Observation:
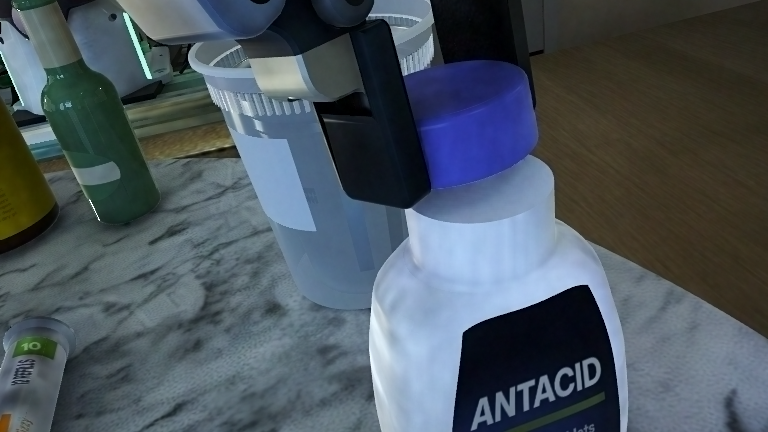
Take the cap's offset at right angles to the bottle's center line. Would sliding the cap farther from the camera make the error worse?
Yes
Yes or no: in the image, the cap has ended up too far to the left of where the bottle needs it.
Yes
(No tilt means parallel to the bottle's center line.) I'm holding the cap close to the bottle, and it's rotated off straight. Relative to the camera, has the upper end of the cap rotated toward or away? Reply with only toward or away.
away
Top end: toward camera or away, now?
away
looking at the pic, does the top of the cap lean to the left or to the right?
left
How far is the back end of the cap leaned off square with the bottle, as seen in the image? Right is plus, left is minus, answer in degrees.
-5°
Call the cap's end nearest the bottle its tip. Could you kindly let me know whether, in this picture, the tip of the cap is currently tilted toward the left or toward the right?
The tip is tilted toward the right.
